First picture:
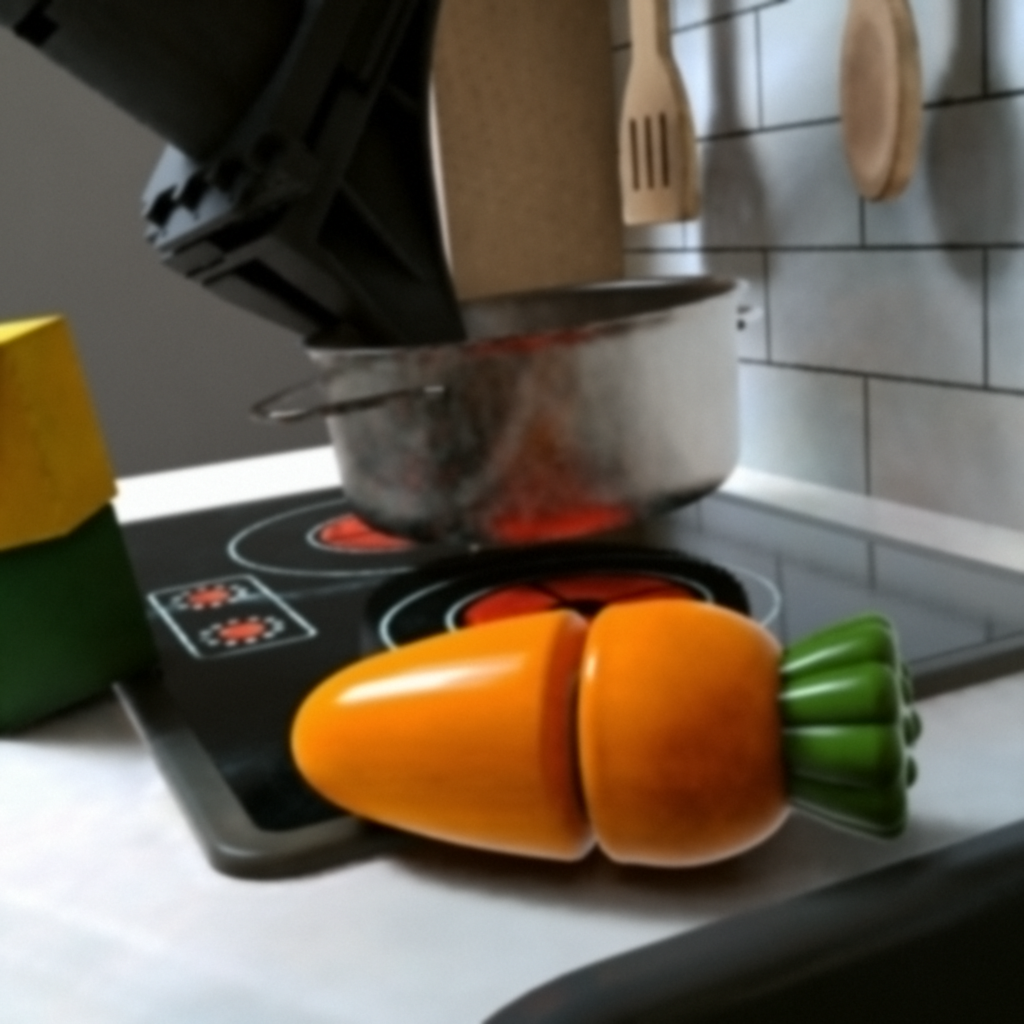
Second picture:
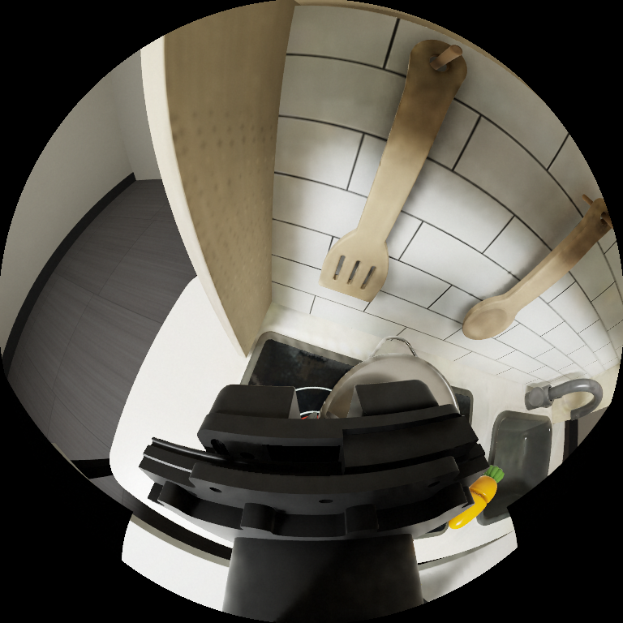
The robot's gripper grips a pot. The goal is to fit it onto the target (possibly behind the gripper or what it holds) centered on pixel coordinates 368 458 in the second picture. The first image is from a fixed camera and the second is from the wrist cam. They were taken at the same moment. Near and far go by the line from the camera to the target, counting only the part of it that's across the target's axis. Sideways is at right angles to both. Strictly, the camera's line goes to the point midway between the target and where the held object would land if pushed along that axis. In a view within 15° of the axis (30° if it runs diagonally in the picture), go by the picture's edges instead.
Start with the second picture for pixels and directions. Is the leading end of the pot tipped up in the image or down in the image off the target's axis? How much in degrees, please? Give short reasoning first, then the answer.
Leading end at x=372, y=429
10 mm back along its center line: x=377, y=430
If it were straight, that would be at x=377, y=429
The difference has a component of 0.5 px down in the image
At about 1.1 px/mm, that's 0.5 / 1.1 = 0.5 mm
Its back end leans asin(0.5 / 10) = 3° that way, so its leading end points up in the image
Answer: Up, 3°
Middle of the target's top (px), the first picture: x=465, y=563
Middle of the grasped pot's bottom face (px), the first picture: x=545, y=496
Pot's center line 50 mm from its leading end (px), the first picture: x=522, y=317
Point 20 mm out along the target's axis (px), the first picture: x=458, y=490
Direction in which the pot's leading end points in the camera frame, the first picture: [0.13, 0.96, 0.24]
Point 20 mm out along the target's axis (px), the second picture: x=377, y=461
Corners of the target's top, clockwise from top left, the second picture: x=266, y=337, x=470, y=396, x=444, y=530, x=206, y=500
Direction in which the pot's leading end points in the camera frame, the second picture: [-0.13, 0.44, 0.89]
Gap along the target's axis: 12.2 mm
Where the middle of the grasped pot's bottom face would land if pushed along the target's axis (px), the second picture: x=367, y=429
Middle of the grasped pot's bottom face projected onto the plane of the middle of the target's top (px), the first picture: x=549, y=538
